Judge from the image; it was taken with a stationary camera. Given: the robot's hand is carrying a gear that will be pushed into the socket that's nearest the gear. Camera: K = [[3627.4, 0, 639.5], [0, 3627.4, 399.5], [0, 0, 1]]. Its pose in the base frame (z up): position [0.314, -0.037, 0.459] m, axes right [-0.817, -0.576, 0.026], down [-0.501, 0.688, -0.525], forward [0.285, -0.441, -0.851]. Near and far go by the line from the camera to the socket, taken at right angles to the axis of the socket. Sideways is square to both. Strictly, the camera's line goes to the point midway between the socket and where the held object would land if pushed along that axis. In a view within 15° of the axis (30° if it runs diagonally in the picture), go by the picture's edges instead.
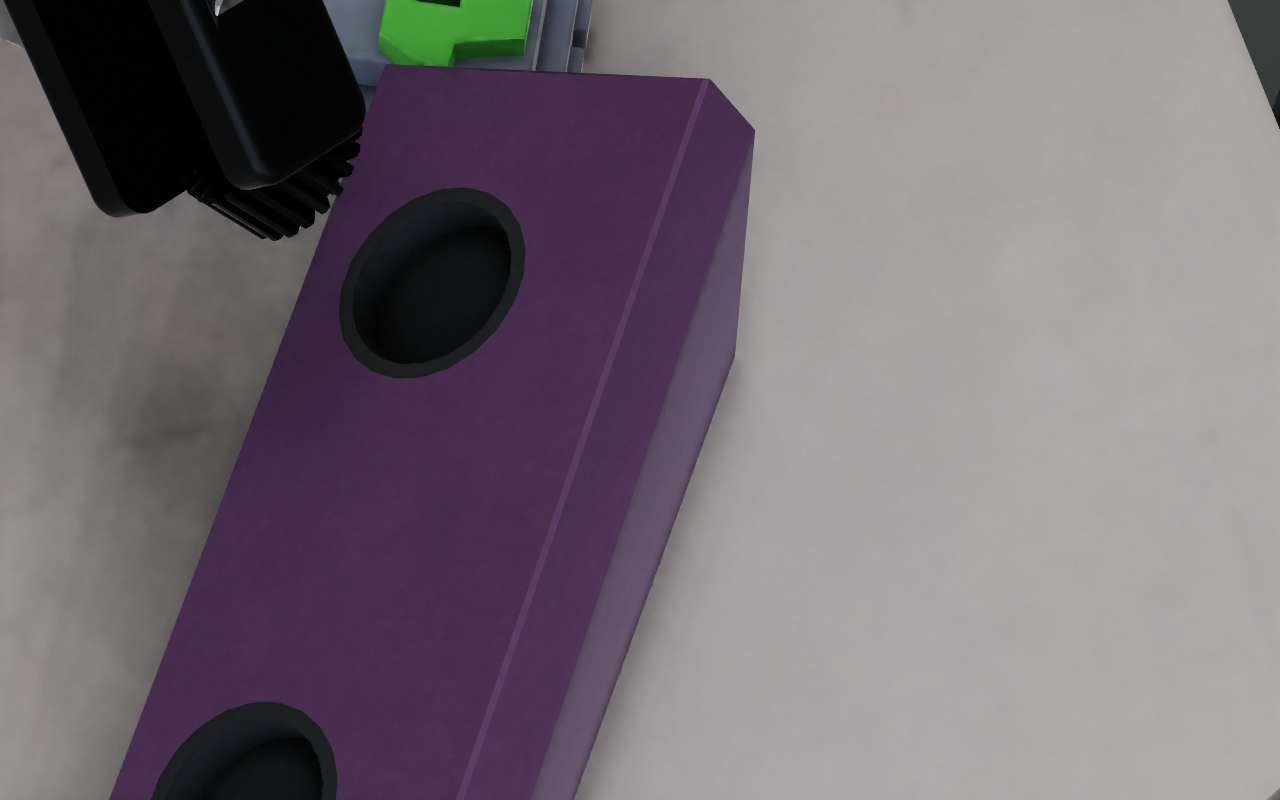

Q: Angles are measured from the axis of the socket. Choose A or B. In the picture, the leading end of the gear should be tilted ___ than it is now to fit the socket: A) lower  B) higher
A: A
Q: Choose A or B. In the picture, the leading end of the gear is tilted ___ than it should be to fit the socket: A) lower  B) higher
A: B
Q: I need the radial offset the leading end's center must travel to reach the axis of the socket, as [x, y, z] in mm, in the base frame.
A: [0.1, -0.2, 0.0]
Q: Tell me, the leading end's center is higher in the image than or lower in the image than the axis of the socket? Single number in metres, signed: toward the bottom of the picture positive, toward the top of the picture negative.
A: 0.0001
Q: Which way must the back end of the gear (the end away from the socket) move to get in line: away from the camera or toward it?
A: Toward it
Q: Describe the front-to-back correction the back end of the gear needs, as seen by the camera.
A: Leaning toward the camera
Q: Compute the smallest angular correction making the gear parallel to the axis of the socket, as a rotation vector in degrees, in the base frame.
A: [6, -11, 1]
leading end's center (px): (303, 166)
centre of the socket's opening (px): (431, 282)
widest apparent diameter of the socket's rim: 182 px
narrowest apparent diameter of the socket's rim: 133 px
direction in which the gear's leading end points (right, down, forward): [0.64, 0.40, 0.65]
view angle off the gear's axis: 55.8°
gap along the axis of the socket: 0.0326 m
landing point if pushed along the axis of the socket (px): (431, 283)
